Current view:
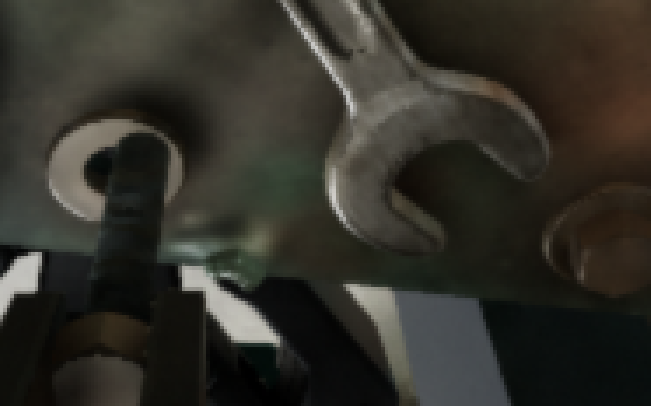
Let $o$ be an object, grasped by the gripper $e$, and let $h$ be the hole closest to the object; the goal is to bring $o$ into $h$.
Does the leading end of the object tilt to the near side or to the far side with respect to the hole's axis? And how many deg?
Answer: 0.2° to the far side
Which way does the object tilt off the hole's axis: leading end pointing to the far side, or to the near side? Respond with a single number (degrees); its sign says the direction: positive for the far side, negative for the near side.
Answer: 0.2
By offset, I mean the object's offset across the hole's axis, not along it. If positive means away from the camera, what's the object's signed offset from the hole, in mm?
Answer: -7 mm
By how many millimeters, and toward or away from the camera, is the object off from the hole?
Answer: 7 mm toward the camera.
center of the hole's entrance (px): [117, 171]
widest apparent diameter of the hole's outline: 67 px
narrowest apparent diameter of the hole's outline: 51 px
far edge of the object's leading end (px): [142, 172]
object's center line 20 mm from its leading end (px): [128, 240]
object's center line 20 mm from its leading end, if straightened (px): [141, 241]
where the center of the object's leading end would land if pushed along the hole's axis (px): [143, 139]
